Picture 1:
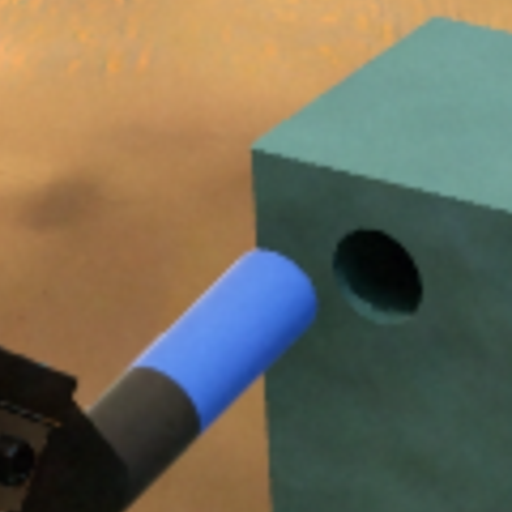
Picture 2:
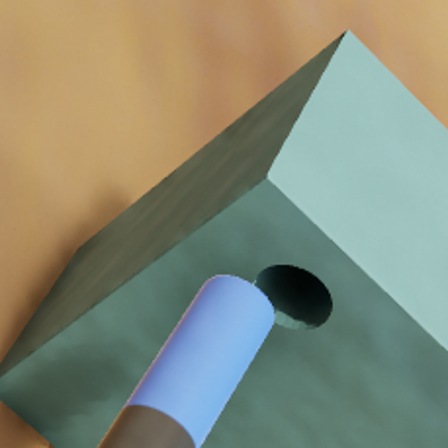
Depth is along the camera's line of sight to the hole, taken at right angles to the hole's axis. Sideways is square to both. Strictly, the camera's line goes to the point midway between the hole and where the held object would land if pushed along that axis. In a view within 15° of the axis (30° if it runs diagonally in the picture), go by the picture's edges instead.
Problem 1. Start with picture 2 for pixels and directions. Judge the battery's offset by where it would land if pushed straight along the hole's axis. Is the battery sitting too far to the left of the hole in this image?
Yes
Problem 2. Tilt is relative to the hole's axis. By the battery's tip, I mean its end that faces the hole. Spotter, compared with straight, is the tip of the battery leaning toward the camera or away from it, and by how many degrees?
Toward the camera, 8°
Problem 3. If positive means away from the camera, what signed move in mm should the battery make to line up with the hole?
+3.7 mm
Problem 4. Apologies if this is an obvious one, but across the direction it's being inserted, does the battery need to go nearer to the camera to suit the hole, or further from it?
further
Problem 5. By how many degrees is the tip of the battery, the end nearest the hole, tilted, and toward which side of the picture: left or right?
4° to the right
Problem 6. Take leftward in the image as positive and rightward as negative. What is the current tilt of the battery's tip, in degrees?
-4°
